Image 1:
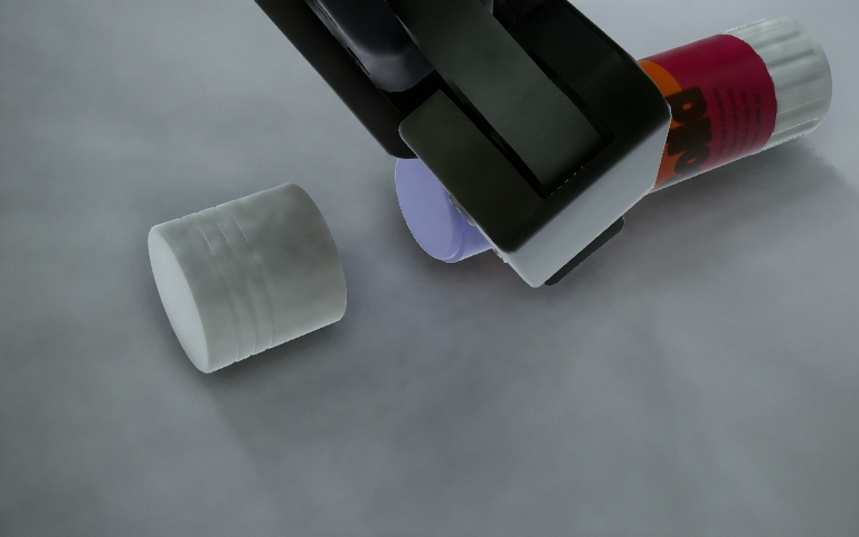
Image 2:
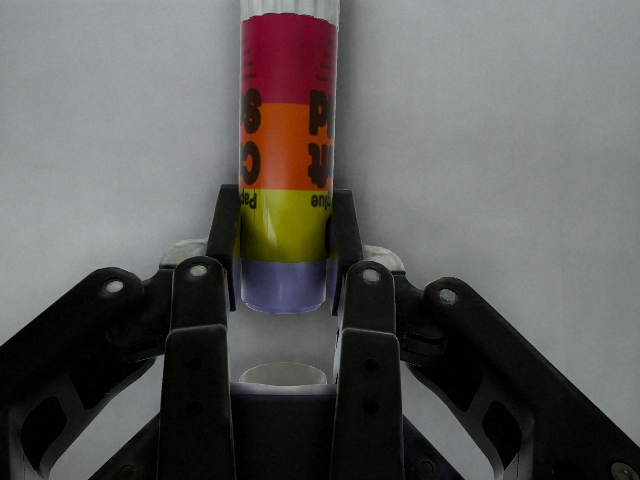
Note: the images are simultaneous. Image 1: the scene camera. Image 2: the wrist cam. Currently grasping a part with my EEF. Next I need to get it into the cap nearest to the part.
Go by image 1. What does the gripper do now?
Move the part 1 mm down in the image and 1 mm away from the camera. Then push it straight in.

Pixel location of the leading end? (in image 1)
(422, 204)

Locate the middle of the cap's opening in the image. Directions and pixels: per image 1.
(311, 252)

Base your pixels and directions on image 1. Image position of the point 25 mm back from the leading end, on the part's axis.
(522, 169)

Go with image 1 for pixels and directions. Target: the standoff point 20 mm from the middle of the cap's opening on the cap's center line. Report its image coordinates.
(399, 220)

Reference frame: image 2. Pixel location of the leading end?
(283, 304)

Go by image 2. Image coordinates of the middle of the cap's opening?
(283, 378)

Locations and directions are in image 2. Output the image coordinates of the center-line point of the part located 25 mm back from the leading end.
(285, 226)

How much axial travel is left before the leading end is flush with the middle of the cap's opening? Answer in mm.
26 mm

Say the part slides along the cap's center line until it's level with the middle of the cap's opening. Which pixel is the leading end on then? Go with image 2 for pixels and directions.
(282, 380)

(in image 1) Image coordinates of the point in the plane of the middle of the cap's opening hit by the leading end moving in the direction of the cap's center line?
(311, 244)

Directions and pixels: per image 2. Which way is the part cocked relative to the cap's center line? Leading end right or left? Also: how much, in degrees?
1° left
